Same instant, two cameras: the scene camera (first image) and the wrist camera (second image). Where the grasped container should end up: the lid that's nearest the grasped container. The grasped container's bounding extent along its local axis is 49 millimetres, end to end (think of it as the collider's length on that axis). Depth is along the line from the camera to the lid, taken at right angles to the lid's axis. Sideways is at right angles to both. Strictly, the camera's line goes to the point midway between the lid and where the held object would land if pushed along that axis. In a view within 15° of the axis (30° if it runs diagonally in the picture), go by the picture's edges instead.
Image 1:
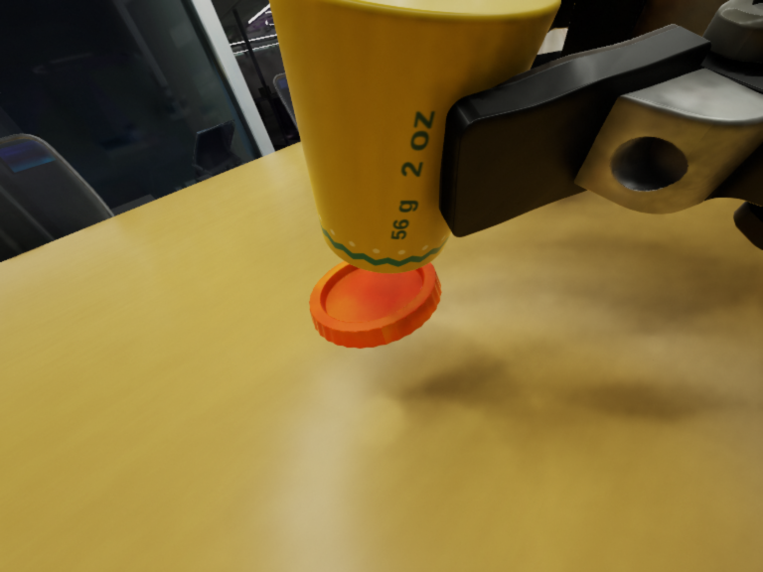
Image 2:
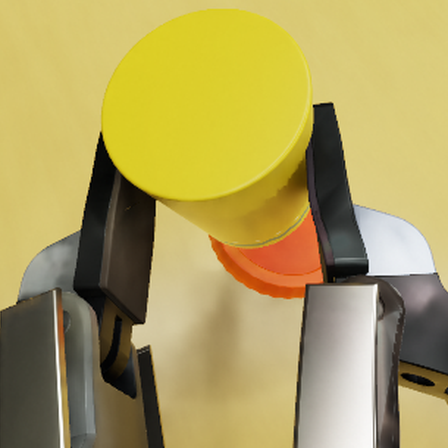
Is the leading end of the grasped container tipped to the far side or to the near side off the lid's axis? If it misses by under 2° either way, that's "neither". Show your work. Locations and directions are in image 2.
Leading end at (252, 186)
30 mm back along its center line: (225, 139)
If it were straight, that would be at (275, 116)
The difference has a component of 32.4 px to the near side
At about 3.42 px/mm, that's 32.4 / 3.42 = 9.5 mm
Its tail end leans asin(9.5 / 30) = 18° that way, so its leading end points to the far side
Final answer: far side

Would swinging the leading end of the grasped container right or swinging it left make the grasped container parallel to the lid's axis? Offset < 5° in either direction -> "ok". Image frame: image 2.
left

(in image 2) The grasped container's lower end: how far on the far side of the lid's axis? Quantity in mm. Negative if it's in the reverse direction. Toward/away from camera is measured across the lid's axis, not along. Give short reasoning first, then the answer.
Image 2: leading end at (252, 186), lid at (285, 218)
Image 1: leading end at (385, 224), lid at (370, 283)
Let g be the gap along the axis, d the offset away from image 2's camera, and s the offset to the right in image 2
s ≈ -12.6 mm
In image 2 it looks 3.7 mm out along the axis: 0.54 g + 0.84 d + 0.06 s = 3.7
In image 1 it looks 14.1 mm out along the axis: 0.82 g + 0.16 d + 0.55 s = 14.1
Solving: g = 28.1 mm, d = -12.8 mm
Final answer: -12.8
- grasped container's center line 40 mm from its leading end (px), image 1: (405, 46)
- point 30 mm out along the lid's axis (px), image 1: (346, 208)
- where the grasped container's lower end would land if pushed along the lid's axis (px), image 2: (236, 234)
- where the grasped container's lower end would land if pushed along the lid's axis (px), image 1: (404, 301)

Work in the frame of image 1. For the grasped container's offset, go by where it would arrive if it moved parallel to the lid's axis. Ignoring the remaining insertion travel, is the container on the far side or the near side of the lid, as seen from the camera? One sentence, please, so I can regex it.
It is on the near side.

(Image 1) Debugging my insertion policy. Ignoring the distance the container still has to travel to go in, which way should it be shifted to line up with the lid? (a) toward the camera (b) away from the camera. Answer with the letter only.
b
